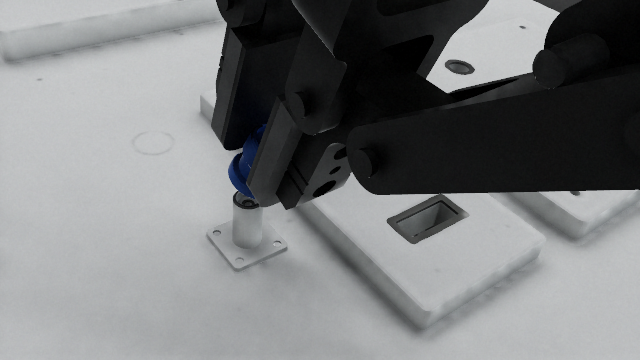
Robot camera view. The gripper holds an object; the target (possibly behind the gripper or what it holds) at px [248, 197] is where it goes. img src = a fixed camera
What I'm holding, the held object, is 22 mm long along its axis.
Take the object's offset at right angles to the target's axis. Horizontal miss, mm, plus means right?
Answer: 0.9 mm

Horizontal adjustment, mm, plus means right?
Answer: -0.9 mm

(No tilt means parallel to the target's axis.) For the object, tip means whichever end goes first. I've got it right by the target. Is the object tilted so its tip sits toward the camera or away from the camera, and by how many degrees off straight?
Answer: Tip away from the camera, 10°

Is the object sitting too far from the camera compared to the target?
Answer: Yes

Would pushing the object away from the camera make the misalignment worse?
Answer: Yes

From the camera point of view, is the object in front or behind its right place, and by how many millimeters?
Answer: Behind, 3.0 mm

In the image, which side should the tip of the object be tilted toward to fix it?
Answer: Right
